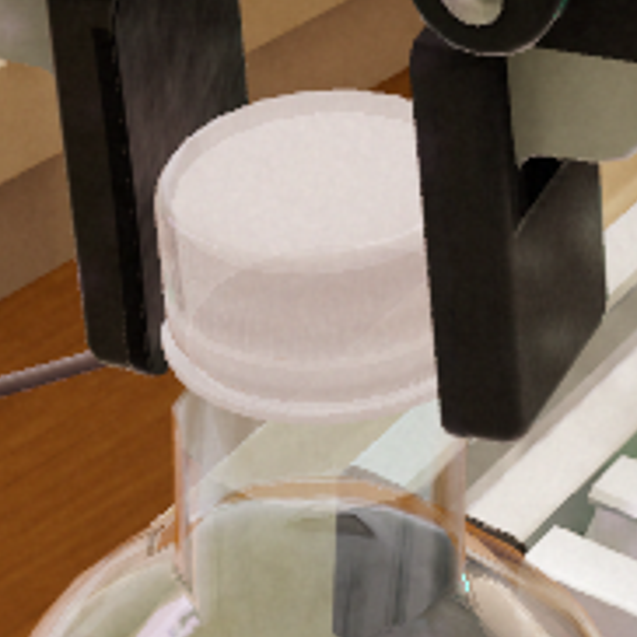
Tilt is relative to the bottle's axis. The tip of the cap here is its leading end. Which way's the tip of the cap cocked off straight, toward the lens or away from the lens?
Toward

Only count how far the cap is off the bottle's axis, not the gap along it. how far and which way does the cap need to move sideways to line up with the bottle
1 mm left

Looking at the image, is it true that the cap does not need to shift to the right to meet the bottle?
Yes

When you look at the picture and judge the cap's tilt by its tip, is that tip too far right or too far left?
The tip is too far right.

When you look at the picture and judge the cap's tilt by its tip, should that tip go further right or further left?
The tip should go further left.

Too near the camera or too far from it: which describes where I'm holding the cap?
Too far from it.
